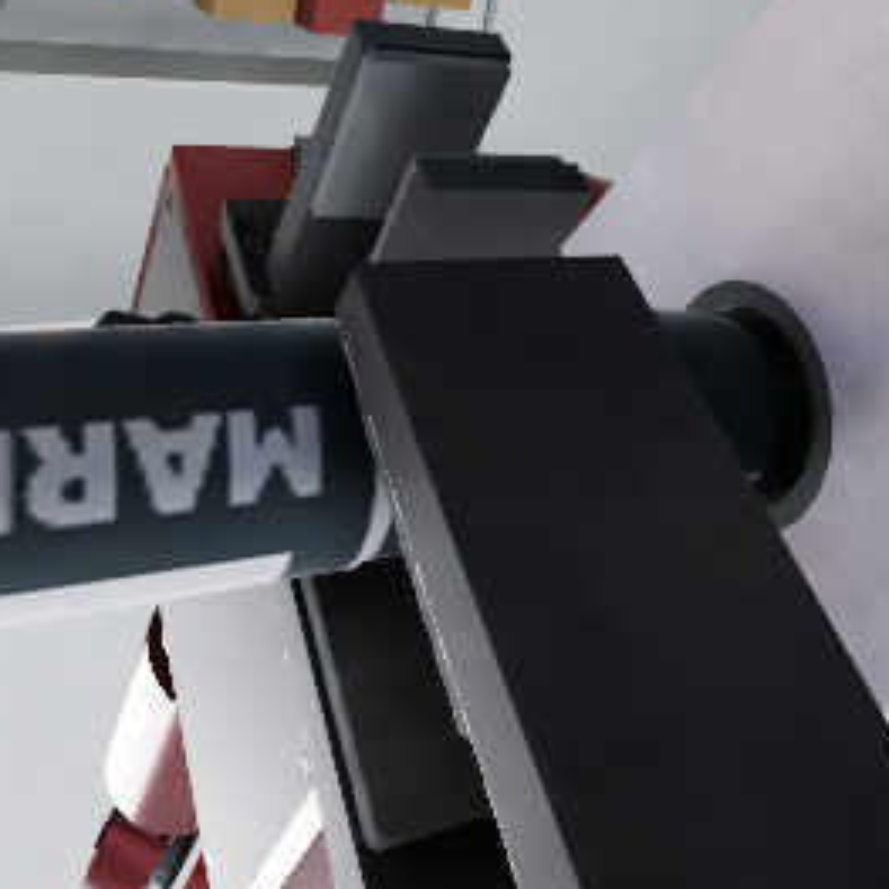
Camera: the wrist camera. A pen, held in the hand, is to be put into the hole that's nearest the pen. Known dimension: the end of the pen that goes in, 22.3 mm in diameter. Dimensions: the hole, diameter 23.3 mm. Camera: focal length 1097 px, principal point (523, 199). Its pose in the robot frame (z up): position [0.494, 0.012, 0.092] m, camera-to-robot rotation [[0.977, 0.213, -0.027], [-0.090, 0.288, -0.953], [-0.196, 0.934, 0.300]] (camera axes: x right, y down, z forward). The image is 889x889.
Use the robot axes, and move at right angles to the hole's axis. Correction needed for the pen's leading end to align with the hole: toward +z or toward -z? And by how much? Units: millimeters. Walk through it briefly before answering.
Move toward the bottom of the picture ≈ 0.5 mm, along [0.31, 0.46, 0.83]
Move further from the camera ≈ -2.0 mm, along [-0.46, -0.69, 0.55]
z: 0.5 × 0.83 + -2.0 × 0.55 = -0.7 mm
Final answer: -z, 0.7 mm
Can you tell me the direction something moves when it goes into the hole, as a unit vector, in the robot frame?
[0.83, -0.55, 0.00]
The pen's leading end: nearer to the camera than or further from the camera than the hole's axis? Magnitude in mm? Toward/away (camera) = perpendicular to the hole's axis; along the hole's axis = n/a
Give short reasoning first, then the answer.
Leading end at (714, 403), hole at (739, 405)
Gap along the axis ≈ 2.2 mm
Pushed straight in, it lands at (728, 402)
Its miss has a component of 11.0 px further from the camera
Scale that way ≈ 5.58 px/mm
Offset = 11.0 / 5.58 = 2.0 mm
Final answer: Further, 2.0 mm
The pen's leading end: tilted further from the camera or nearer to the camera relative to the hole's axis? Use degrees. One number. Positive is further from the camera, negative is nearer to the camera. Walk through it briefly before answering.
If it were straight, the pen would be seen about 51° from end-on
It's seen about 50° from end-on
Its back end leans 51 - 50 = 1° nearer to the camera, so its leading end points further from the camera
Final answer: +1
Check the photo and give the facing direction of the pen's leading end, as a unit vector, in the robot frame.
[0.83, -0.56, 0.00]
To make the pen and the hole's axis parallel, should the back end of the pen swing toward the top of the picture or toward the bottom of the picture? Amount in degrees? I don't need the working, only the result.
0°
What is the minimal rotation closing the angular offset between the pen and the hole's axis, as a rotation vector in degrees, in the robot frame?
[0, 0, 1]
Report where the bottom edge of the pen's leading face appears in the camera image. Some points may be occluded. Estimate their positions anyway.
(726, 497)
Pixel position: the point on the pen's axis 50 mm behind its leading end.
(307, 444)
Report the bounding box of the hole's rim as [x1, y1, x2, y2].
[677, 305, 812, 508]
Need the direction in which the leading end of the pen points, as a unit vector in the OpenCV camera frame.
[0.86, 0.02, 0.52]
